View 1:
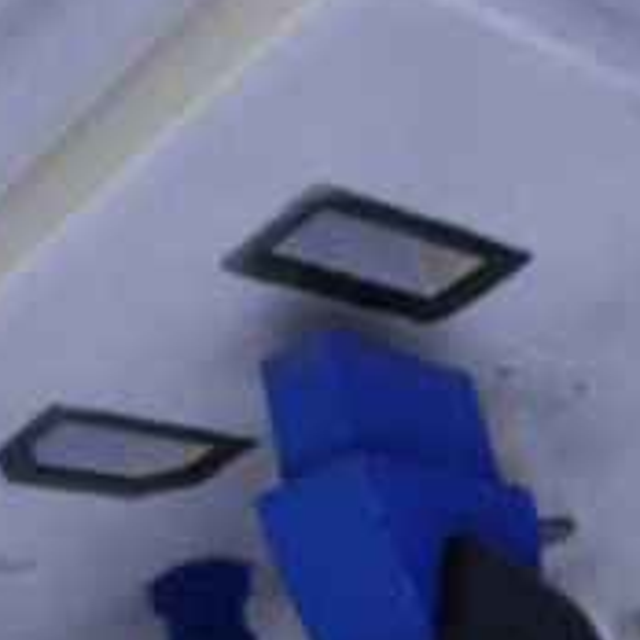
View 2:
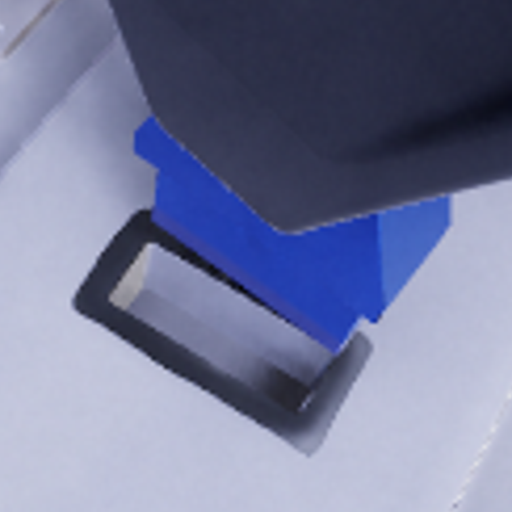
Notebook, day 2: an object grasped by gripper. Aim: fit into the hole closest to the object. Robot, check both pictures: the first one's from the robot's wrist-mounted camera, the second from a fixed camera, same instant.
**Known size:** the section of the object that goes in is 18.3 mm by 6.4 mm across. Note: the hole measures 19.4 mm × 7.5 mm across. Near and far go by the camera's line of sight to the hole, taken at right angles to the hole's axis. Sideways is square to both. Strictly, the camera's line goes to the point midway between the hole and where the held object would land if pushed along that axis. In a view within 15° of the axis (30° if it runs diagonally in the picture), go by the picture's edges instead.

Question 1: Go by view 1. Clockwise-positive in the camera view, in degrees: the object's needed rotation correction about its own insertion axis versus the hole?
-7°

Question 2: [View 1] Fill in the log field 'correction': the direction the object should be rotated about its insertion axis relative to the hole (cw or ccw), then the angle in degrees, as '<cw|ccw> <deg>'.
ccw 7

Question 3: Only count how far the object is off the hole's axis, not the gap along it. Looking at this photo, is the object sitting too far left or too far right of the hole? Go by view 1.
It's sitting too far left.

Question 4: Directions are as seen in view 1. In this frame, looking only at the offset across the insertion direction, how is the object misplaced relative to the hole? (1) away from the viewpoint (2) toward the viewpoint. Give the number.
1

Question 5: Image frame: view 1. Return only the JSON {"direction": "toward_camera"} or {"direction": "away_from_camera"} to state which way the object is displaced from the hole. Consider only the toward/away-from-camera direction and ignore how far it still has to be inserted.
{"direction": "away_from_camera"}

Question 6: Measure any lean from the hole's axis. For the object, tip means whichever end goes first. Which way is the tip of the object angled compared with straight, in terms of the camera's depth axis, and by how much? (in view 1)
Toward the camera, 3°
